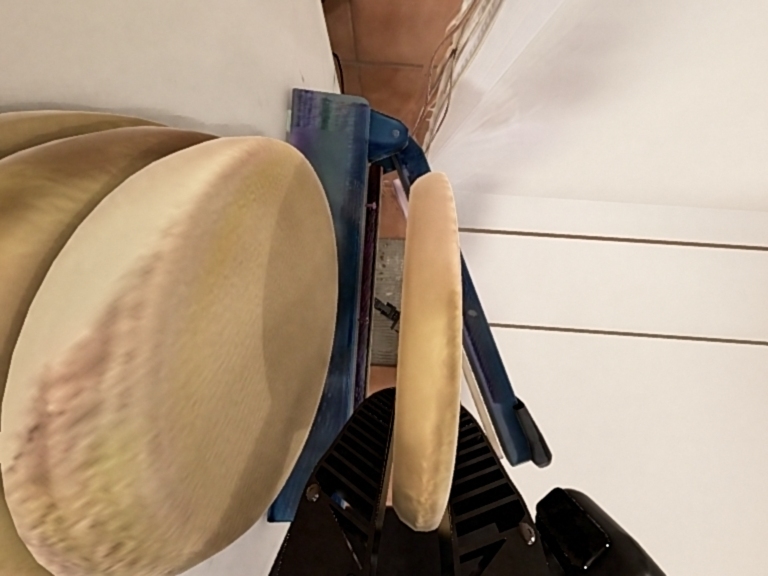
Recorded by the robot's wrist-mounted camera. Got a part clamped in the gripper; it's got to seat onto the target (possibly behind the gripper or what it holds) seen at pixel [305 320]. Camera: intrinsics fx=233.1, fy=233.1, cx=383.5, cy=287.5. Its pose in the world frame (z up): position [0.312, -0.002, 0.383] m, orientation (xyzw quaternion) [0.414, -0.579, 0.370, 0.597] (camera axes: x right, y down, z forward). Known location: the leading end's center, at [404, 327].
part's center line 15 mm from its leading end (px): [431, 329]
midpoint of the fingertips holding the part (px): [415, 401]
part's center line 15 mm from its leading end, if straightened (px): [431, 329]
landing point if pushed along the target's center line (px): [316, 321]
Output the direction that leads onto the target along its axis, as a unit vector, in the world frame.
[0.00, 0.00, -1.00]
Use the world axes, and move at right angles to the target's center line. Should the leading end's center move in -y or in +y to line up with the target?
+y
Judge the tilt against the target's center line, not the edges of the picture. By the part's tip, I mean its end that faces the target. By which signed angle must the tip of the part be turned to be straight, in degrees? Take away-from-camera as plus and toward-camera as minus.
-6°
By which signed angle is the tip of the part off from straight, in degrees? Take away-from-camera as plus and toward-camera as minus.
+6°
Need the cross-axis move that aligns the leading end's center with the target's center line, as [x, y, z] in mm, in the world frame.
[10.1, 15.5, 0.0]
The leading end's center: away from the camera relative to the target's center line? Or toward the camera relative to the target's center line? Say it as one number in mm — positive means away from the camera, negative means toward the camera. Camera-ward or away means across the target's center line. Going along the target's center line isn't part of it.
19
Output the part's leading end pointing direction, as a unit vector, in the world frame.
[-0.05, -0.09, -1.00]
